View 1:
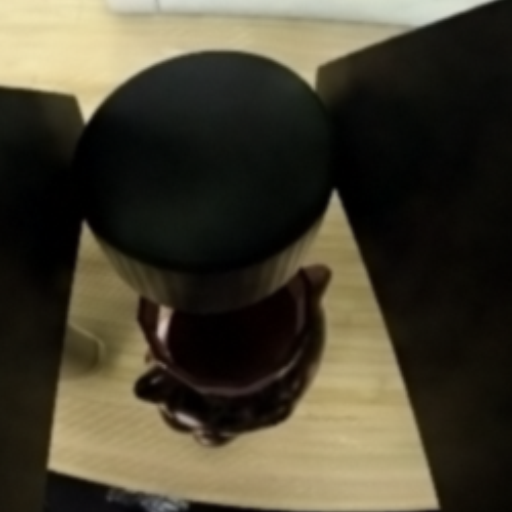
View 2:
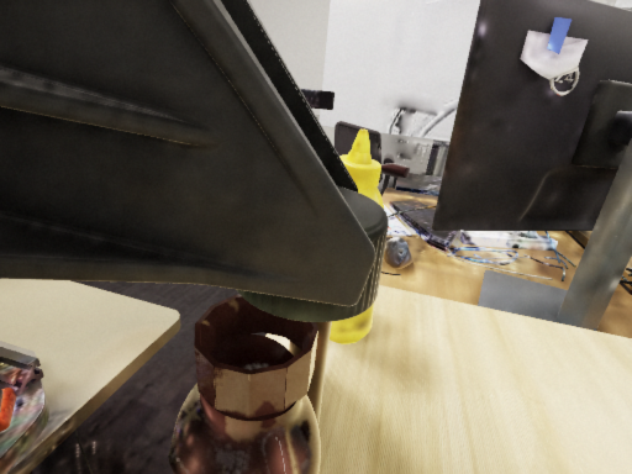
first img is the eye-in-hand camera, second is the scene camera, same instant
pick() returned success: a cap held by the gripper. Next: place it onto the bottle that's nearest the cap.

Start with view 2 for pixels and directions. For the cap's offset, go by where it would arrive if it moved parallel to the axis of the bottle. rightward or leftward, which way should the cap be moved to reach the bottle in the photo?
leftward
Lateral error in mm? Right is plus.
12.7 mm
